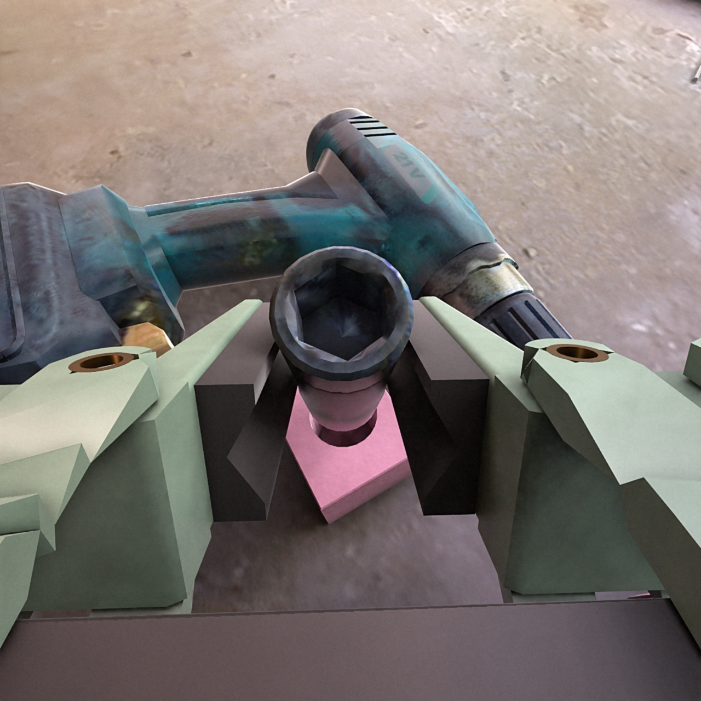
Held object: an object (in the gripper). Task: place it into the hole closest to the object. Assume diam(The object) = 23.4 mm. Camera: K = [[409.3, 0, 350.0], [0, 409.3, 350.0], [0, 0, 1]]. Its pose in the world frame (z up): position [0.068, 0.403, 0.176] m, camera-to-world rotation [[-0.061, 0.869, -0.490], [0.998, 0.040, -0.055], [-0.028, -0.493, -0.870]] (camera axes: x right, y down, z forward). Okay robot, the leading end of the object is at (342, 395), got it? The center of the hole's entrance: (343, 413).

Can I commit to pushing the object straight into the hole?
No. Tilt the object's tail end 13 deg farther from the camera, pivoting on its leading end. Then guide it straight in.
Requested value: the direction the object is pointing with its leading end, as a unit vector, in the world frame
[-0.23, -0.06, -0.97]
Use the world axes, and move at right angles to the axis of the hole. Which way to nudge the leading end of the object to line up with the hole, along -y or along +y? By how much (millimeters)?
0.4 mm -y
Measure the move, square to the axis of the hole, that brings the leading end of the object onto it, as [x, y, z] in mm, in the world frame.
[0.1, -0.4, 0.0]
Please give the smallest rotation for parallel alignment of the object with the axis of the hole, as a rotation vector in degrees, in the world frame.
[3, -13, 0]
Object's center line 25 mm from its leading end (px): (342, 378)
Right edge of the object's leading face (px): (378, 391)
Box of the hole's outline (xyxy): [309, 383, 377, 447]
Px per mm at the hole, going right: 2.8
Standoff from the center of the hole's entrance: 16.6 mm
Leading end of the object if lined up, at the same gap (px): (341, 395)
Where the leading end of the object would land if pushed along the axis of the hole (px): (344, 413)
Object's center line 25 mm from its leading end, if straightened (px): (338, 358)
